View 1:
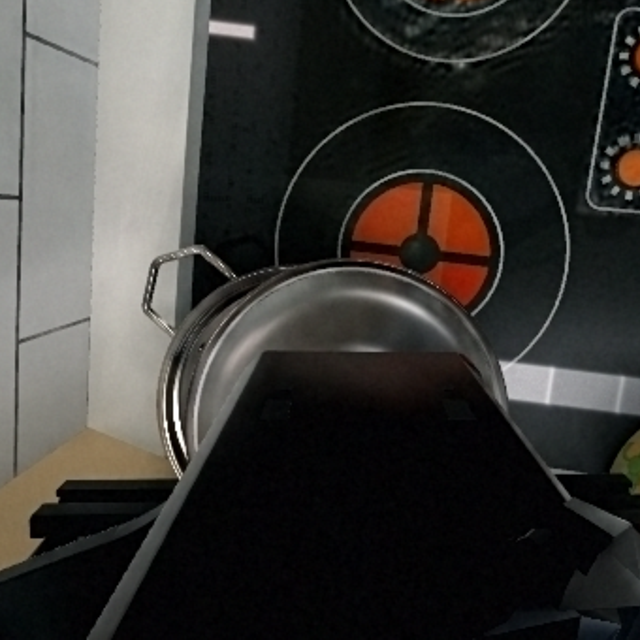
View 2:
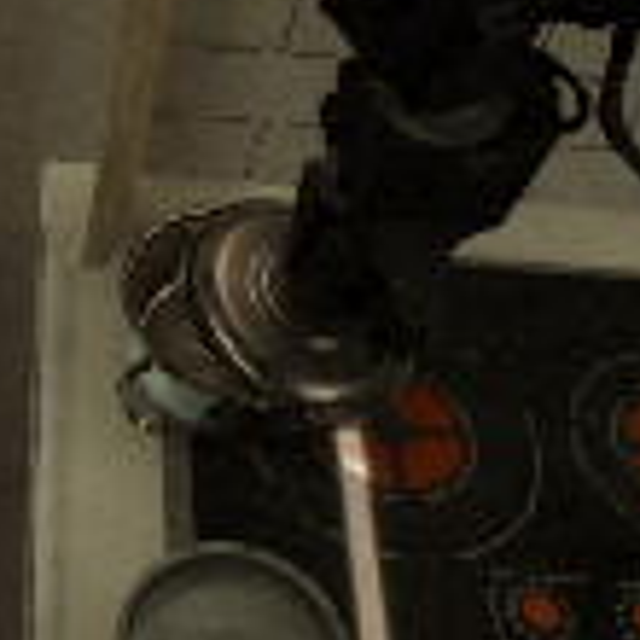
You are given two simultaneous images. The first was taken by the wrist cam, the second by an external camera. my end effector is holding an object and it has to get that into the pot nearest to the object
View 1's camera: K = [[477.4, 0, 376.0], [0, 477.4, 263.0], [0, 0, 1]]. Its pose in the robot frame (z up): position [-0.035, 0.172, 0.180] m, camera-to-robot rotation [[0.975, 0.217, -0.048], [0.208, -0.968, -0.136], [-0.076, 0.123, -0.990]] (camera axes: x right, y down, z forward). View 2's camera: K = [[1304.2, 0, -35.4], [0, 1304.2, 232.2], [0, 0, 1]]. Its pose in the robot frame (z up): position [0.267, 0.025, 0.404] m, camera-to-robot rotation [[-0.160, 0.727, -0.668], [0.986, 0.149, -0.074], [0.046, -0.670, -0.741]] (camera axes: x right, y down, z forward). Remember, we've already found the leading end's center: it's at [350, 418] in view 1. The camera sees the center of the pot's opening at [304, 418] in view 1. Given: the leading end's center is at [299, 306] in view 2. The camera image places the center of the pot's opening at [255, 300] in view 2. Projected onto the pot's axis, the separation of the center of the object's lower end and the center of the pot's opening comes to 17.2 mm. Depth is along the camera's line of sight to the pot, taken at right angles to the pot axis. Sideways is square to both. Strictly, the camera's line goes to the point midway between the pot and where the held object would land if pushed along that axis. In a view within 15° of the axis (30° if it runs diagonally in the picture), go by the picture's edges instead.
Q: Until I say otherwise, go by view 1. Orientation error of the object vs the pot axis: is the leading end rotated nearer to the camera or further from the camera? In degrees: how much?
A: Further, 14°
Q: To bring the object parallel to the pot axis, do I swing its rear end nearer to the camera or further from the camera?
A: Further
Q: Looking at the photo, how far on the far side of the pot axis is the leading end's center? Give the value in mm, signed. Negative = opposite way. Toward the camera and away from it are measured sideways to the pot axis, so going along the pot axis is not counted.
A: -14
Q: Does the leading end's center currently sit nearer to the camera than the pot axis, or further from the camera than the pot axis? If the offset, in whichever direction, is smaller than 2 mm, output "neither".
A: Nearer
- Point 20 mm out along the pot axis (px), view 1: [288, 449]
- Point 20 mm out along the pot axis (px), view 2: [267, 264]
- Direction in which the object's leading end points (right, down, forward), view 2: [-0.25, 0.55, 0.79]
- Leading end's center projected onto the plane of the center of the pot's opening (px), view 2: [288, 336]
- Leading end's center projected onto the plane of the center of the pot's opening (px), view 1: [357, 394]
